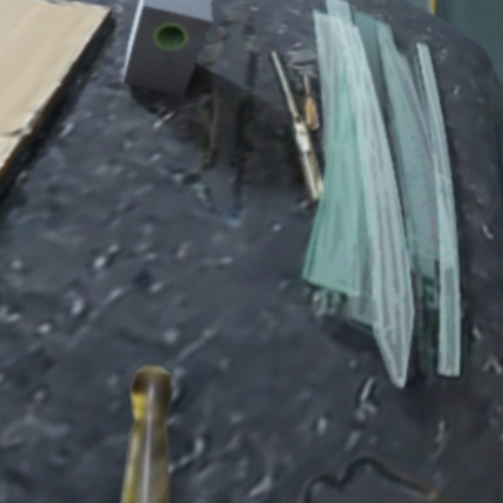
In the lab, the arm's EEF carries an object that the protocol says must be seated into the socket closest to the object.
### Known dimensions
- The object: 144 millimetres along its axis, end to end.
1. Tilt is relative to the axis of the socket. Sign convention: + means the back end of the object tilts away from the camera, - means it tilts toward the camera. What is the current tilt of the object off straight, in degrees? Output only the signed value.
+12
